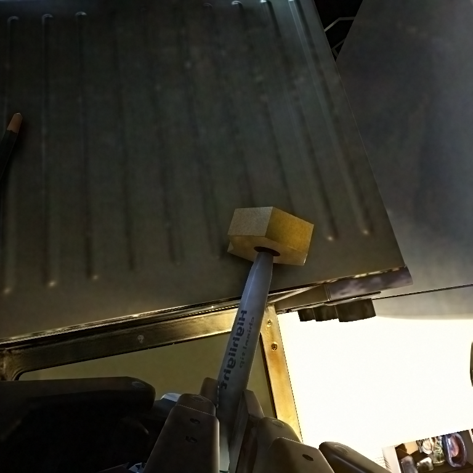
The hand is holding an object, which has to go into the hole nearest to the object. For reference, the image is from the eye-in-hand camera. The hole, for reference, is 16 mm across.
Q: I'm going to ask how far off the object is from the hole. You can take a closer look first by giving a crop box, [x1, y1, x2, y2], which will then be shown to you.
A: [220, 210, 340, 330]
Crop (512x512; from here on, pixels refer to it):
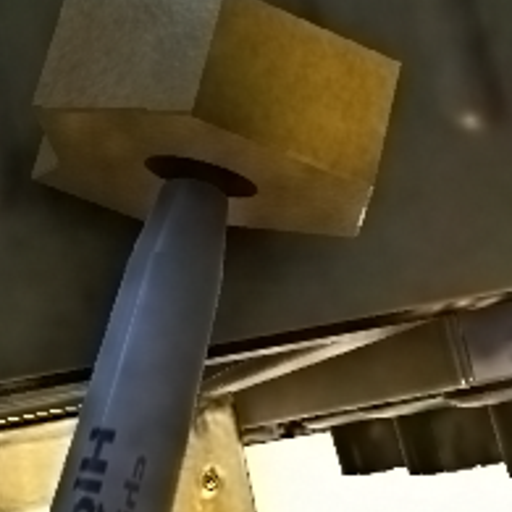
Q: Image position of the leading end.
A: (195, 194)
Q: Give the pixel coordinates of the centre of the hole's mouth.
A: (200, 177)
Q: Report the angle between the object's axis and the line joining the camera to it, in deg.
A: 63°
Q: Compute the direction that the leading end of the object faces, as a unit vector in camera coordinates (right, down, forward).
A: [0.28, -0.83, 0.48]
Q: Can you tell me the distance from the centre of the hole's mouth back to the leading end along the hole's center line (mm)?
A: 3.2 mm
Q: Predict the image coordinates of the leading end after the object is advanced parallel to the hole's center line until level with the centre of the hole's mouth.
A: (201, 172)
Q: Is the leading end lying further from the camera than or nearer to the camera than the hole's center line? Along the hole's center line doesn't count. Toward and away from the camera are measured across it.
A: nearer
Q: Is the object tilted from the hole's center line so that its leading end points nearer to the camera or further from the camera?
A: further
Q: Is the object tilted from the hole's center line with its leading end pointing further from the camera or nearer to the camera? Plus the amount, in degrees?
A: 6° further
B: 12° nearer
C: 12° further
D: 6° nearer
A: C
